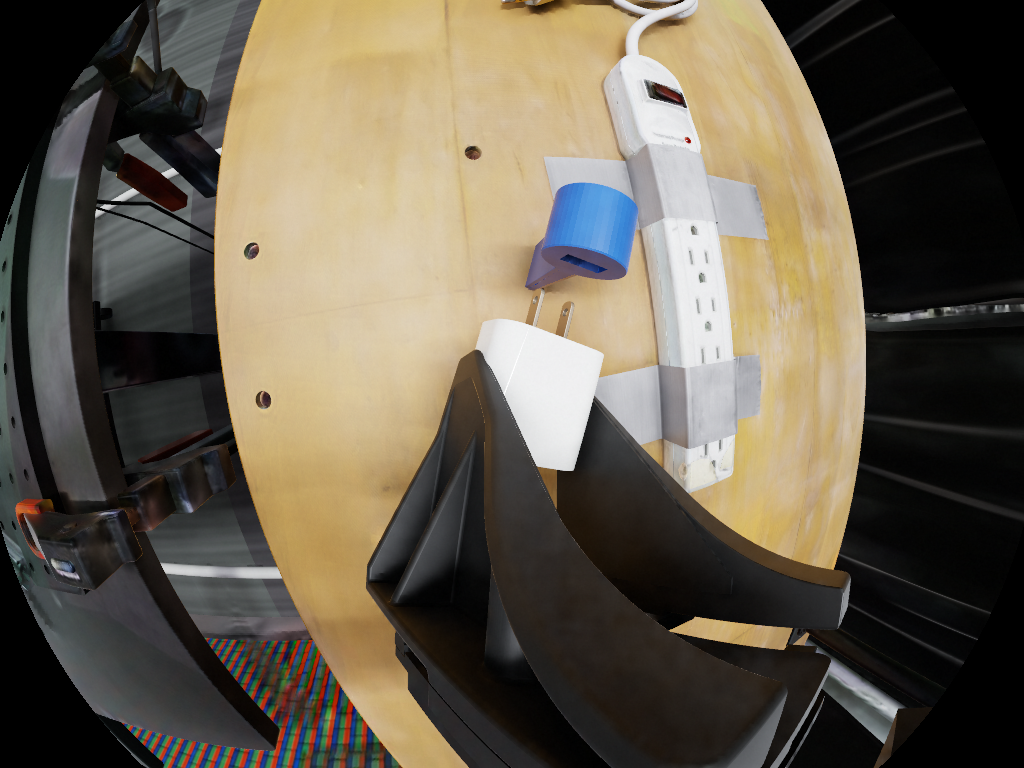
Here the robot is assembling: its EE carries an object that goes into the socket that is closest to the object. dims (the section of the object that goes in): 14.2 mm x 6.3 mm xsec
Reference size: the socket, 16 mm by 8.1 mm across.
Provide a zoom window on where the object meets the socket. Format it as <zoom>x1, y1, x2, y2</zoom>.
<zoom>450, 200, 730, 480</zoom>
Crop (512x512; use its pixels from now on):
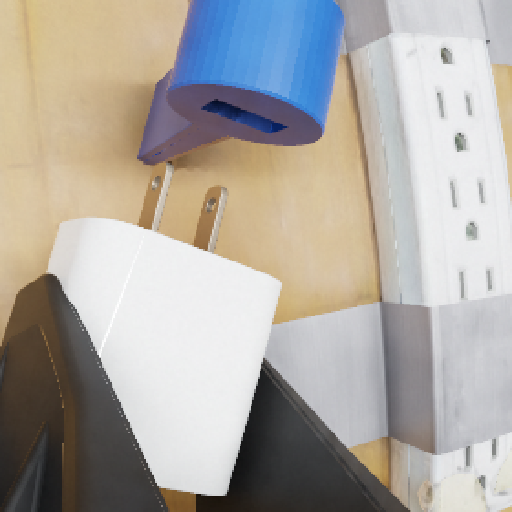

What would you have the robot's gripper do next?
Tilt the object's back end 4° further from the camera, pivoting on its leading end. Turn it 10° anticlockwise, as seen from its back end. Move the object 7.2 mm to the right. Then slide it straight in.

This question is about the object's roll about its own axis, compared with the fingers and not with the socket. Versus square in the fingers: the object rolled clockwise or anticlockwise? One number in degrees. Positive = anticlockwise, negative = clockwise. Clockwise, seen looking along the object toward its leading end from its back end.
+5

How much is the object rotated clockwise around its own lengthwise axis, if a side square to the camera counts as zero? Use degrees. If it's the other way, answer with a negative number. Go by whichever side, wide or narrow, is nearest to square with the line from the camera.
+28

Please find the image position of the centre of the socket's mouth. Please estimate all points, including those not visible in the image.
(244, 117)

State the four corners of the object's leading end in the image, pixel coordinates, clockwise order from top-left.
(153, 164), (169, 160), (230, 186), (213, 189)

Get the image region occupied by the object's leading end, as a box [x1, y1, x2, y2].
[153, 160, 230, 189]

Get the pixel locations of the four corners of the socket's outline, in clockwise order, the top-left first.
(200, 108), (215, 99), (288, 127), (269, 134)

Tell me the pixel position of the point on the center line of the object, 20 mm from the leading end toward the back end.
(166, 273)

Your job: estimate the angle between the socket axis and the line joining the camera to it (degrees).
71

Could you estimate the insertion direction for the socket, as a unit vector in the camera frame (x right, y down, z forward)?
[0.25, -0.97, -0.04]

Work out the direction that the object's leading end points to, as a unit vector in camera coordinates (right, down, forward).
[0.26, -0.97, 0.02]

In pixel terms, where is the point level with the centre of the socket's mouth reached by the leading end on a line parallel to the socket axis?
(208, 109)

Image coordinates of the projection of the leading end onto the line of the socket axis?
(228, 184)

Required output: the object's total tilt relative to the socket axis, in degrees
4
